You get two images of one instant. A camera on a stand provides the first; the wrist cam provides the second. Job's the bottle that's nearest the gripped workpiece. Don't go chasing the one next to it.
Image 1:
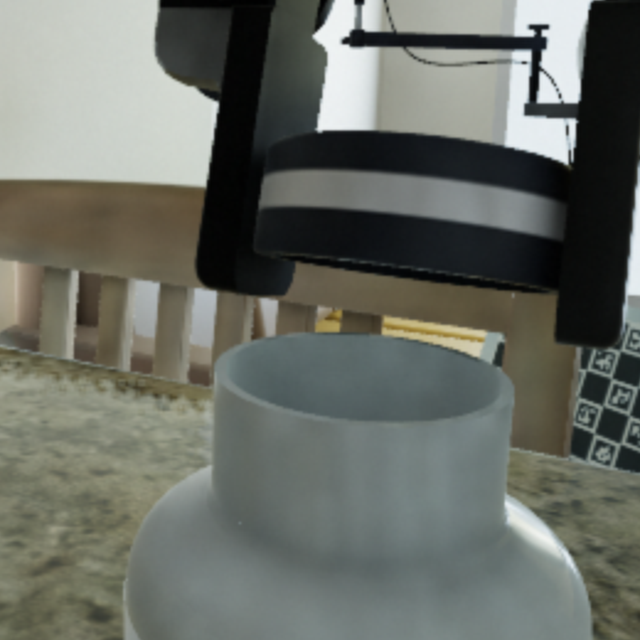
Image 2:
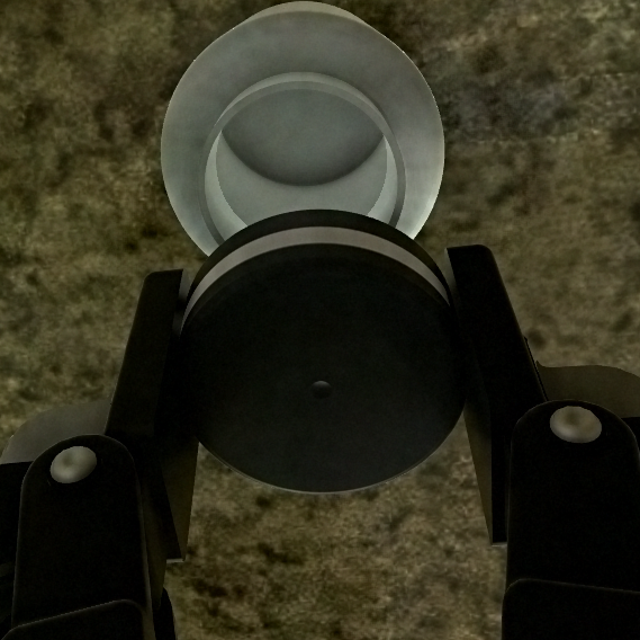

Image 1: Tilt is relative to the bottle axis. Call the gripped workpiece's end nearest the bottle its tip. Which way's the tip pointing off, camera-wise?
Toward the camera.

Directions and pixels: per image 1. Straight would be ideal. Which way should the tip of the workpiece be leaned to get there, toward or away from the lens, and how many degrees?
Away from the lens, 13°

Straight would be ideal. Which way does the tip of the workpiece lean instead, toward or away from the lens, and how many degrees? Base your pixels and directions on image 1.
Toward the lens, 13°

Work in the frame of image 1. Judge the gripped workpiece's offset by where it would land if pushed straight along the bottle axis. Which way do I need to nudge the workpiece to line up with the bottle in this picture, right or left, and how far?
Left, 4.6 mm

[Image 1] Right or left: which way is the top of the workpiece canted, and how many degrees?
Right, 4 degrees

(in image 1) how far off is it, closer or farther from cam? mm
farther, 19.2 mm

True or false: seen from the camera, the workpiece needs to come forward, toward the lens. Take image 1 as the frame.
True

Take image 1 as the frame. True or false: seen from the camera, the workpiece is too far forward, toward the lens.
False
